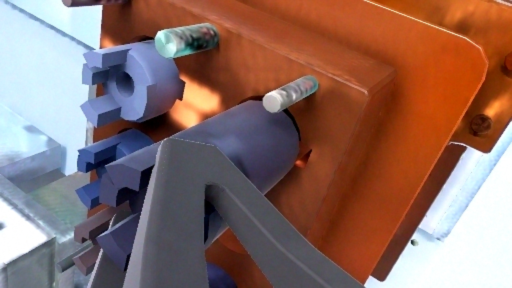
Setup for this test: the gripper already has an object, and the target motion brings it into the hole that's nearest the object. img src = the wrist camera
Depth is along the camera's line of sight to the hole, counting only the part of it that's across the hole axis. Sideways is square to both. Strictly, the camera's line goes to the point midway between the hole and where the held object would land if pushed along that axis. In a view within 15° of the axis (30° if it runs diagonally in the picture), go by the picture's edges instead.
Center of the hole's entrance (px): (268, 136)
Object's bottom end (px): (261, 141)
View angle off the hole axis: 35°
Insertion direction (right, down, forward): [0.51, -0.33, 0.80]
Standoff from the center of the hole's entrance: 5.6 mm
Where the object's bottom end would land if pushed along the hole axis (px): (269, 135)
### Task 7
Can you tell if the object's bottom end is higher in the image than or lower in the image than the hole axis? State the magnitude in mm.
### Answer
Higher, 0.1 mm
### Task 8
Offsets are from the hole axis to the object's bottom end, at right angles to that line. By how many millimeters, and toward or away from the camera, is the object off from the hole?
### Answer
0.7 mm toward the camera.
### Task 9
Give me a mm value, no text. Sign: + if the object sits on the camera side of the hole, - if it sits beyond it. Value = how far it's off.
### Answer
0.7
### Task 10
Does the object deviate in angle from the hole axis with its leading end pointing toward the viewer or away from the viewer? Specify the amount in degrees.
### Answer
Away, 4°
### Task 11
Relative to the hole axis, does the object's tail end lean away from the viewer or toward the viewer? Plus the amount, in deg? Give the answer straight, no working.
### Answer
Toward, 4°
